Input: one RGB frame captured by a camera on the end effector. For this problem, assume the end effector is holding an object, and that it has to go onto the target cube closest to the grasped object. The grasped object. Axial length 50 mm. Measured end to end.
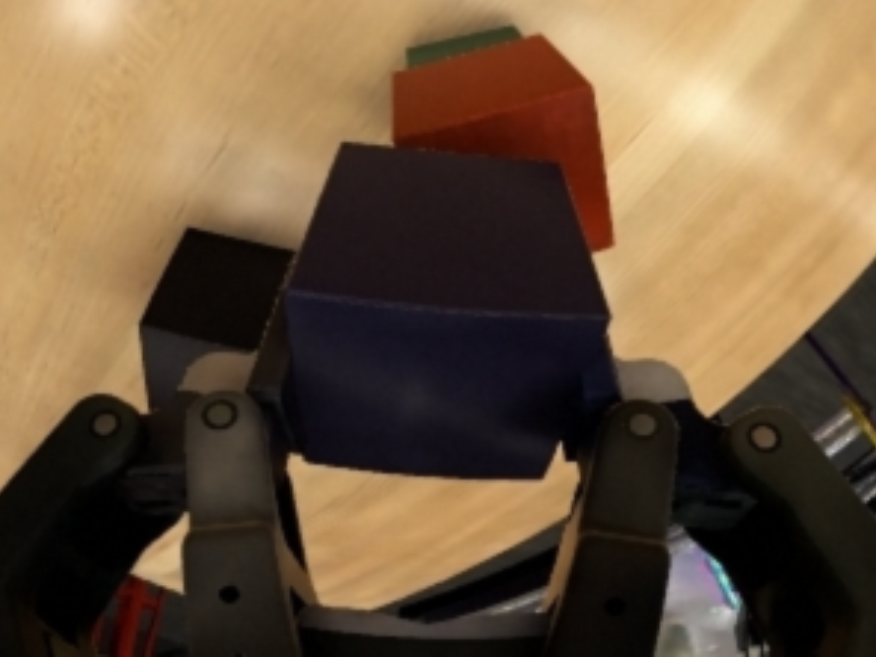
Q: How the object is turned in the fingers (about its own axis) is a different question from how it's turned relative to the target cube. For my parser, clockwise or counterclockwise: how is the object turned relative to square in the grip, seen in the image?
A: clockwise
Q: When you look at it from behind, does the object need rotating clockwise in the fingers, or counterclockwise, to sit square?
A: counterclockwise
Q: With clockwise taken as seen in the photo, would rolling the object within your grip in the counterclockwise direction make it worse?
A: No
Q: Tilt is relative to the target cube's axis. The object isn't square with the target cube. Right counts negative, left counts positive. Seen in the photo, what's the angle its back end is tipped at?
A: 6.3°
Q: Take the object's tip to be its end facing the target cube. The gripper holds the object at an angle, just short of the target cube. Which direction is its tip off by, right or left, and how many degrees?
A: Right, 6.3 degrees
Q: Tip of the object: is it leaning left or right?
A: Right.
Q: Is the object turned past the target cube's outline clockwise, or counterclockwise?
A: clockwise
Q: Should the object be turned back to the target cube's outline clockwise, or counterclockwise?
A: counterclockwise
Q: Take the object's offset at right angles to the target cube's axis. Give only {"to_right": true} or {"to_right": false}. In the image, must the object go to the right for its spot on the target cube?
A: {"to_right": true}
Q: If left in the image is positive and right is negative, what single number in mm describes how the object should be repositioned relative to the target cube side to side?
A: -20.2 mm
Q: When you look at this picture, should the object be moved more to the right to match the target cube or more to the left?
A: right
